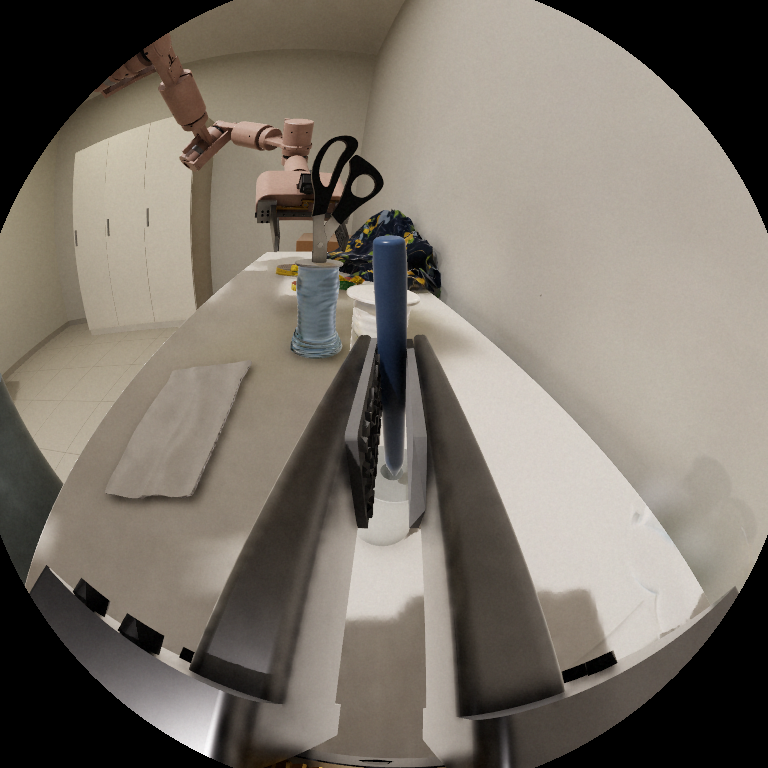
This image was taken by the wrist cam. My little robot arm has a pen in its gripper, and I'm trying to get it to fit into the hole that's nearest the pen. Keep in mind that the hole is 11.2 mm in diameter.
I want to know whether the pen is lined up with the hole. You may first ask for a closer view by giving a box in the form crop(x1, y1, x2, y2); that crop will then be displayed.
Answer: crop(330, 410, 450, 530)
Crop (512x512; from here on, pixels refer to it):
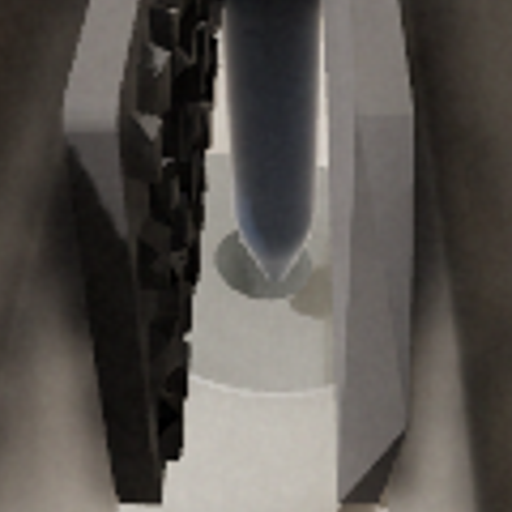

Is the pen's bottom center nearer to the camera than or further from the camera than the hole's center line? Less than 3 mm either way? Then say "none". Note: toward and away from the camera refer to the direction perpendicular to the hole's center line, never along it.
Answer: Nearer

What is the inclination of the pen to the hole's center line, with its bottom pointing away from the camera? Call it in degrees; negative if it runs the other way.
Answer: 10

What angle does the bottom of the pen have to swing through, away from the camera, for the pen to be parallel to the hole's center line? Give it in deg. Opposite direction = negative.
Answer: -10

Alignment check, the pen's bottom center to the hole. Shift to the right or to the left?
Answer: Left

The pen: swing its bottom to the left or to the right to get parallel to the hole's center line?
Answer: Left

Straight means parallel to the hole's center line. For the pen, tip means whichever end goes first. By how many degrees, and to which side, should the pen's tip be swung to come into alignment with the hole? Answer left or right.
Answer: 7 degrees, left

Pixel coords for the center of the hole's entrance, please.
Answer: (263, 262)

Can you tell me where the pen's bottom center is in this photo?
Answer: (275, 279)

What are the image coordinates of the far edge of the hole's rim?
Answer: (271, 227)

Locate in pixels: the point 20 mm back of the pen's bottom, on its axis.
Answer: (273, 172)

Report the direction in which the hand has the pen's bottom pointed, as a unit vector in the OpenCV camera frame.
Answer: [0.04, 0.75, 0.66]

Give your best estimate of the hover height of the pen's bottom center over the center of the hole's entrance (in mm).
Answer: 7.3

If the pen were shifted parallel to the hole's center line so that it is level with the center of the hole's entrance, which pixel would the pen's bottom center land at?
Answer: (266, 320)

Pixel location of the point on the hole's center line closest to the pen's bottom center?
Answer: (272, 221)
